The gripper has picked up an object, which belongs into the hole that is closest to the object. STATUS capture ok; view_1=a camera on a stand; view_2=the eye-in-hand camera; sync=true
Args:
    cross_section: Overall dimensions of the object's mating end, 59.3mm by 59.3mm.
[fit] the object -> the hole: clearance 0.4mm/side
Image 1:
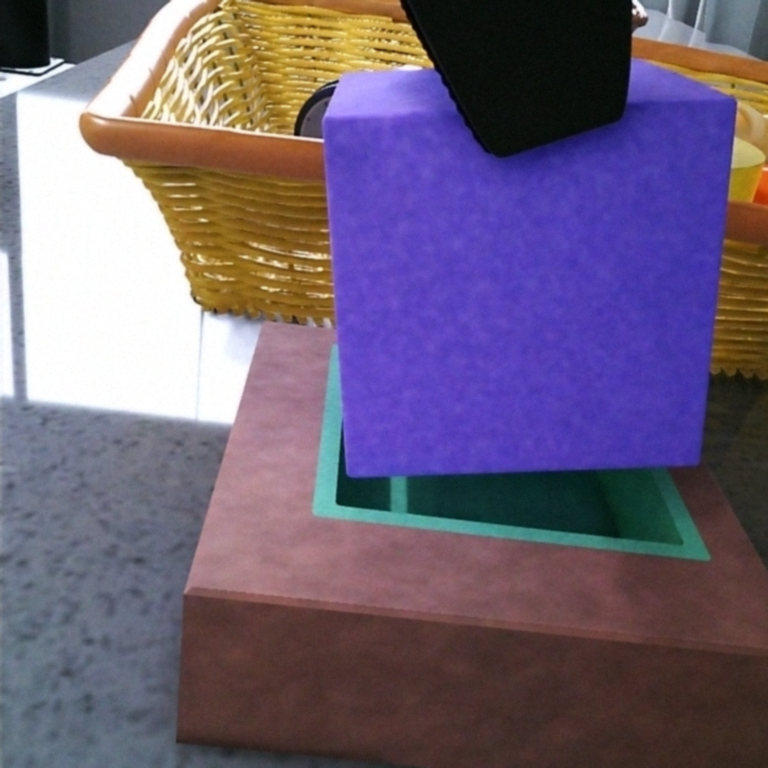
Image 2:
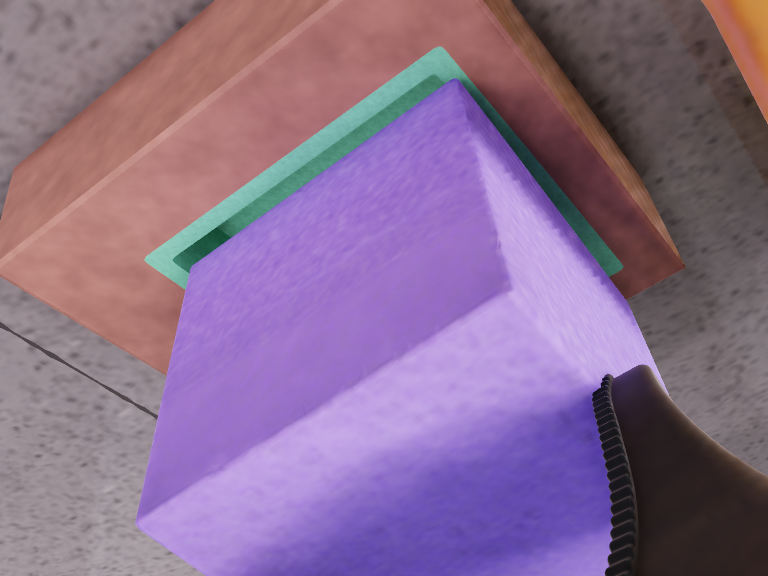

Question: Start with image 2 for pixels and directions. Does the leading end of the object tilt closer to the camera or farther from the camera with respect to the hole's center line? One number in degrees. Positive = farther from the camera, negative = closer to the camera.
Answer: 11

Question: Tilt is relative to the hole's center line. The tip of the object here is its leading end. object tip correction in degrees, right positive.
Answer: -2

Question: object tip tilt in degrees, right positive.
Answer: 2

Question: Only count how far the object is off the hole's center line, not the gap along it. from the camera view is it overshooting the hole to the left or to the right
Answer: to the right

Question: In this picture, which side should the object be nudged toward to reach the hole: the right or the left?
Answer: It should be nudged toward the left.

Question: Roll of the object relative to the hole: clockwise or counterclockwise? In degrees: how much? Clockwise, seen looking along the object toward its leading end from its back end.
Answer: 1° clockwise

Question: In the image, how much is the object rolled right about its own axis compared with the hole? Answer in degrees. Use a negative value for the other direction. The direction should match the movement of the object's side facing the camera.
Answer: 1

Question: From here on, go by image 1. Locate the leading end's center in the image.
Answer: [504, 399]

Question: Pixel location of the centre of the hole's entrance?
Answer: [494, 436]

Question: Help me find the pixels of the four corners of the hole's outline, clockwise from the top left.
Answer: [347, 352], [611, 385], [685, 545], [334, 505]

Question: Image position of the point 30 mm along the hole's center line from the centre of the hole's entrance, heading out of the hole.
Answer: [524, 294]

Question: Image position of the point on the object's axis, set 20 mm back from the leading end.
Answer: [504, 302]

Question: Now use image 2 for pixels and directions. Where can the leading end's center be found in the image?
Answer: [415, 284]

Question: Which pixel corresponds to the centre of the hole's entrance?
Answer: [395, 263]

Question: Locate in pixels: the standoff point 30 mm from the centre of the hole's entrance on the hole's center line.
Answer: [418, 386]

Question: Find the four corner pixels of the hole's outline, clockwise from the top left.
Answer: [169, 260], [434, 72], [603, 267], [368, 400]

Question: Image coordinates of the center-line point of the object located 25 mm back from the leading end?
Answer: [427, 372]

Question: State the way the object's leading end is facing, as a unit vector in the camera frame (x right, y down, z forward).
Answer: [-0.05, -0.58, 0.81]

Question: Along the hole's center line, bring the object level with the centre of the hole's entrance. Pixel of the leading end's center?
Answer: [410, 259]

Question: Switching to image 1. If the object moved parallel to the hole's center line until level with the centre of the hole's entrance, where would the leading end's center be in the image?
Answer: [497, 429]

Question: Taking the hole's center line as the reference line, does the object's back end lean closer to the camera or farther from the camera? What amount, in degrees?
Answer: 1° farther
